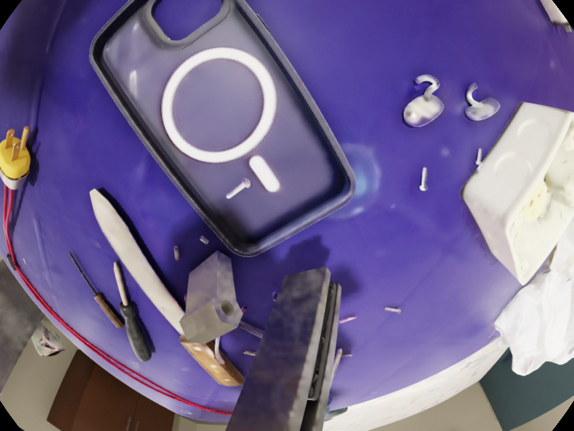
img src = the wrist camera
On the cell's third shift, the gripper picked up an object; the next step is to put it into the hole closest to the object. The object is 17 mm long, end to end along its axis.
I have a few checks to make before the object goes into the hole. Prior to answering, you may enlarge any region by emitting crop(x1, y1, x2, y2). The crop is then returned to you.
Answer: crop(200, 260, 300, 360)
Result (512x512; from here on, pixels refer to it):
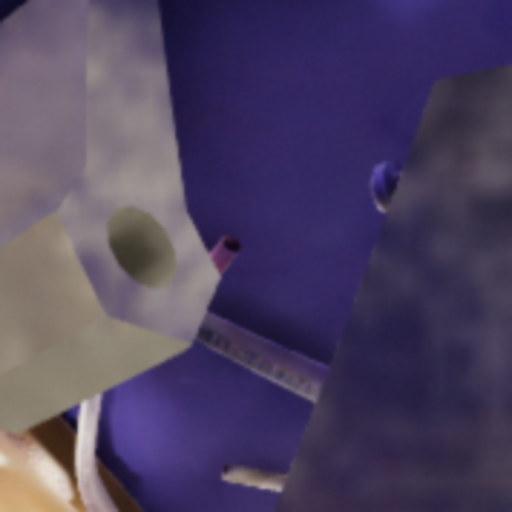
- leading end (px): (381, 193)
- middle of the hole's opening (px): (142, 247)
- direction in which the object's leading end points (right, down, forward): [-0.84, 0.44, 0.31]
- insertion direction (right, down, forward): [-0.77, 0.59, 0.25]
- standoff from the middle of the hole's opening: 25.8 mm
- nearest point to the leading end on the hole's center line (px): (335, 127)
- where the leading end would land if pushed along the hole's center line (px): (184, 307)
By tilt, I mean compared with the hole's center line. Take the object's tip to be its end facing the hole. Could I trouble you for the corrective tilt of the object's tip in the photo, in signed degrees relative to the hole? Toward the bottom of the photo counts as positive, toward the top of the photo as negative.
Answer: +9.8°
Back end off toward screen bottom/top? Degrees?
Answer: Toward screen bottom, 9.8°
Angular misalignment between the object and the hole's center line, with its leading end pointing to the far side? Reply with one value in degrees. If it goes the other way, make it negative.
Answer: 1.4
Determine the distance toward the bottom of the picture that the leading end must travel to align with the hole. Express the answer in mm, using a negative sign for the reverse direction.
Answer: -7.2
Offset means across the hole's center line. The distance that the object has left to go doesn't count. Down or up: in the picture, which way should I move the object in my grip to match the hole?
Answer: up
